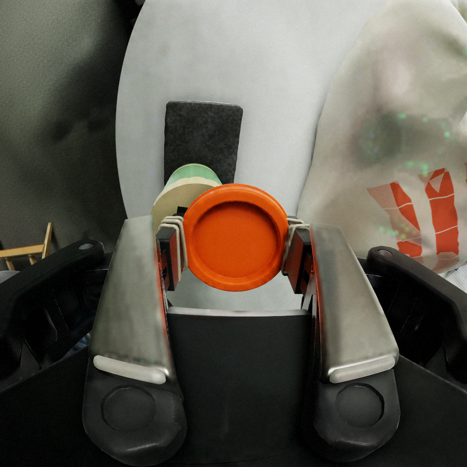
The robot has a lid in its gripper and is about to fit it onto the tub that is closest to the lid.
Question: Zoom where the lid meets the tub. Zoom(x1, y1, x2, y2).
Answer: zoom(70, 60, 340, 330)
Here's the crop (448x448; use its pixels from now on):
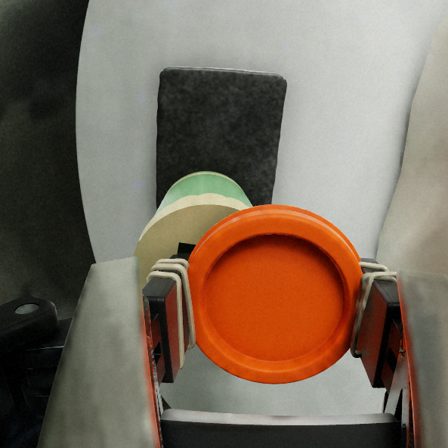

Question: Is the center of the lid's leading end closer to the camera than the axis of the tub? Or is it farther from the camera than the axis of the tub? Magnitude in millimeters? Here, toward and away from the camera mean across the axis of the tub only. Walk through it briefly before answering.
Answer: Leading end at (274, 297), tub at (207, 277)
Gap along the axis ≈ 12.2 mm
Pushed straight on, it lands at (267, 274)
Its miss has a component of 6.3 px farther from the camera
Scale that way ≈ 2.8 px/mm
Offset = 6.3 / 2.8 = 2.2 mm
Answer: farther, 2.2 mm

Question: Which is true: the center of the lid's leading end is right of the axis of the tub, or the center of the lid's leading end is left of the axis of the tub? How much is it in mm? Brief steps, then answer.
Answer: Leading end at (274, 297), tub at (207, 277)
Gap along the axis ≈ 12.2 mm
Pushed straight on, it lands at (267, 274)
Its miss has a component of 60.3 px right
Scale that way ≈ 3.31 px/mm
Offset = 60.3 / 3.31 = 18.2 mm
Answer: right, 18.2 mm

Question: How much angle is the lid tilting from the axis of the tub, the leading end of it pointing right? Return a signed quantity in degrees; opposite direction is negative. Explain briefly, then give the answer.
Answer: Leading end at (274, 297)
10 mm back along its center line: (274, 312)
If it were straight, that would be at (280, 319)
The difference has a component of 5.6 px left
At about 3.89 px/mm, that's 5.6 / 3.89 = 1.4 mm
Its back end leans asin(1.4 / 10) = 8° that way, so its leading end points right
Answer: 8

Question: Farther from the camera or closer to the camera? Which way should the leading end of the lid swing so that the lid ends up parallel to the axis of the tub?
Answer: closer

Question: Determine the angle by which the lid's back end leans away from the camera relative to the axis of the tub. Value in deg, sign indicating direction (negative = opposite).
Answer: -14
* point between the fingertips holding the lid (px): (273, 282)
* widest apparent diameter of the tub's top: 152 px
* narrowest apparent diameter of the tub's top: 130 px
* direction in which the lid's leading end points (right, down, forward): [0.01, -0.36, 0.93]
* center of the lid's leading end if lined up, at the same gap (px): (208, 301)
